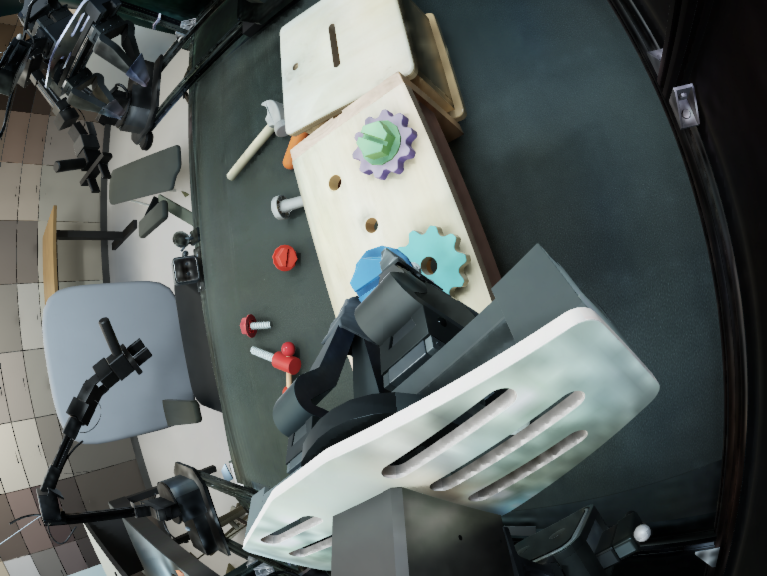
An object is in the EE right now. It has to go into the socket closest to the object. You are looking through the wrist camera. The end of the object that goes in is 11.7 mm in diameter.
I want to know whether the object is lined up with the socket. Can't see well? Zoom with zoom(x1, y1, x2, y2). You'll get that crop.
zoom(370, 220, 470, 320)
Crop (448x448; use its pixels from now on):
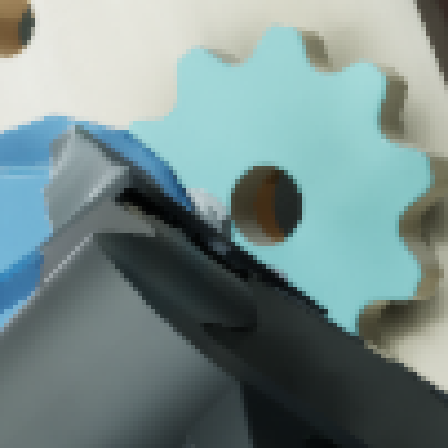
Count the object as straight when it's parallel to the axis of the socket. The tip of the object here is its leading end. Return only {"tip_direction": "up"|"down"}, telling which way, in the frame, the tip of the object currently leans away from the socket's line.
{"tip_direction": "up"}
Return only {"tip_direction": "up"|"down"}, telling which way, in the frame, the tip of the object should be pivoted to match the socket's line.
{"tip_direction": "down"}
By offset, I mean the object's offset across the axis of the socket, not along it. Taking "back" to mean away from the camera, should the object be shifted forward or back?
forward
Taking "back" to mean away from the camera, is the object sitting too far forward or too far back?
too far back
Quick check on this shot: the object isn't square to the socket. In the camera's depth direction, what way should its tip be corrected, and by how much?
Toward the camera, 8°
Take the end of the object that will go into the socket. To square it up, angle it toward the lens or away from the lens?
Toward the lens
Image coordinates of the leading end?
(196, 227)
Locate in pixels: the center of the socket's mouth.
(265, 205)
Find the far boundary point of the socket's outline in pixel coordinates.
(229, 205)
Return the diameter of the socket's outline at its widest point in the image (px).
82
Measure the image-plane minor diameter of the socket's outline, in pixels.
72
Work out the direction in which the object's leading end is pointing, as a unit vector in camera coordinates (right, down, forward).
[0.41, -0.14, 0.90]
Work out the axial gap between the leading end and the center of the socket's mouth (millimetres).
16
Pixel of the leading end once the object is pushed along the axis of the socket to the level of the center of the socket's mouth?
(248, 226)
